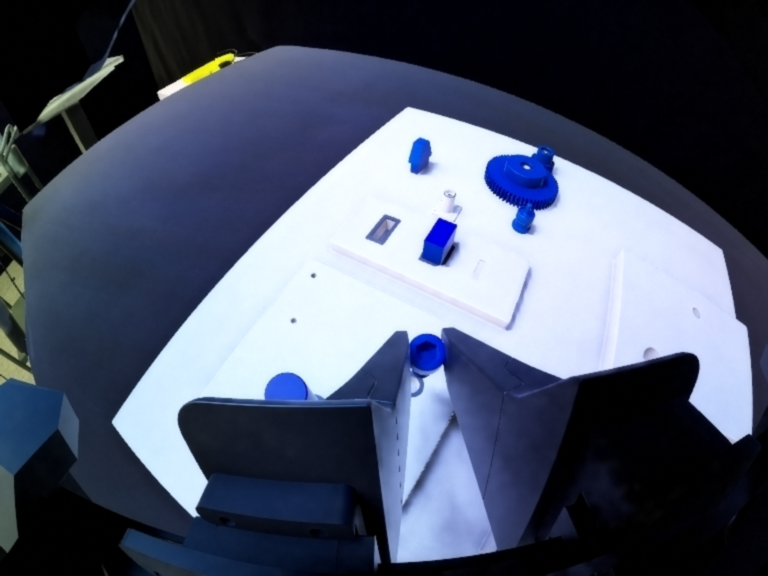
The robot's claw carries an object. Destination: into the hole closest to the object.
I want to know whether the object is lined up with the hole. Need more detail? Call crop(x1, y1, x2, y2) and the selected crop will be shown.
crop(360, 310, 460, 410)
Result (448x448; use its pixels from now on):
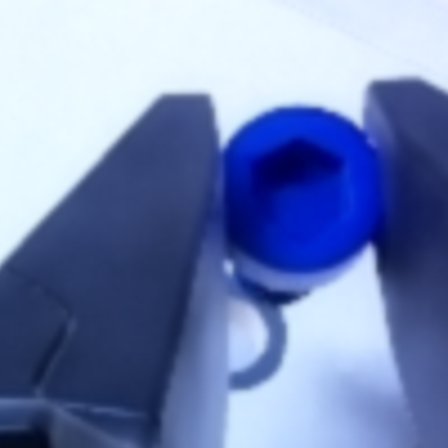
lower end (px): x=276, y=262
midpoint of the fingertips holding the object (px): x=273, y=152
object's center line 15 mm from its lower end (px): x=288, y=227
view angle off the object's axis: 12°
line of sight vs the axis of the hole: 17°
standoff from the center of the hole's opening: 24.8 mm
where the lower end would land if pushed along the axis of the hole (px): x=253, y=341
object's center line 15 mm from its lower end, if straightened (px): x=295, y=200
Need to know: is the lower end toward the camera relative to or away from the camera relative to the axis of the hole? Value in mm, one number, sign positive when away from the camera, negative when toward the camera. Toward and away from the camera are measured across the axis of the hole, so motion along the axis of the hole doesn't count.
-0.1
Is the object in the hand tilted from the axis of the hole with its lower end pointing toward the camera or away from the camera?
away
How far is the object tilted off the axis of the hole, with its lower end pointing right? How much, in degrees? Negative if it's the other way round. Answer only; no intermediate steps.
0
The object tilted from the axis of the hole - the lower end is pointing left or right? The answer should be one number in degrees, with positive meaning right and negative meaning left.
0
